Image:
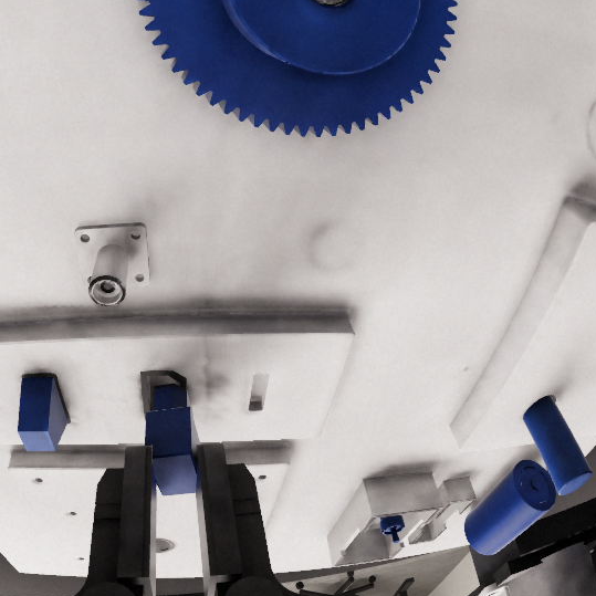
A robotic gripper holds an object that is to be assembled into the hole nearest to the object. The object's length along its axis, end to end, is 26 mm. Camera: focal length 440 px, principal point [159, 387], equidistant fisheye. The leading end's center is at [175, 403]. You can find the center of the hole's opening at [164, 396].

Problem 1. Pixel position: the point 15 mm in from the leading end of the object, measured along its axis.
[175, 444]
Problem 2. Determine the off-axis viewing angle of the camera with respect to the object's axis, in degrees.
50 degrees
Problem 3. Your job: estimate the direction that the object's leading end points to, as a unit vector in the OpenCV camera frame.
[0.02, -0.74, 0.67]
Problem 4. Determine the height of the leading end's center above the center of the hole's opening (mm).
2.1 mm
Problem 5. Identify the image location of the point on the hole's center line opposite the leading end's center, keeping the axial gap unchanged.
[164, 401]
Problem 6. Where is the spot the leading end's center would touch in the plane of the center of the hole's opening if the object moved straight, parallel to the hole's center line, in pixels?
[175, 397]
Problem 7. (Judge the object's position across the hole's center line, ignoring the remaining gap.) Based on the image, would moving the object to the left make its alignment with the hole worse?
No
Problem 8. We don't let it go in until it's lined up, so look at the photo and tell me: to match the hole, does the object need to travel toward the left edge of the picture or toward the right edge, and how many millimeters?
Toward the left edge, 3.3 mm
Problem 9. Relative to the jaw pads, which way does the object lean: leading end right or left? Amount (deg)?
right, 2 degrees
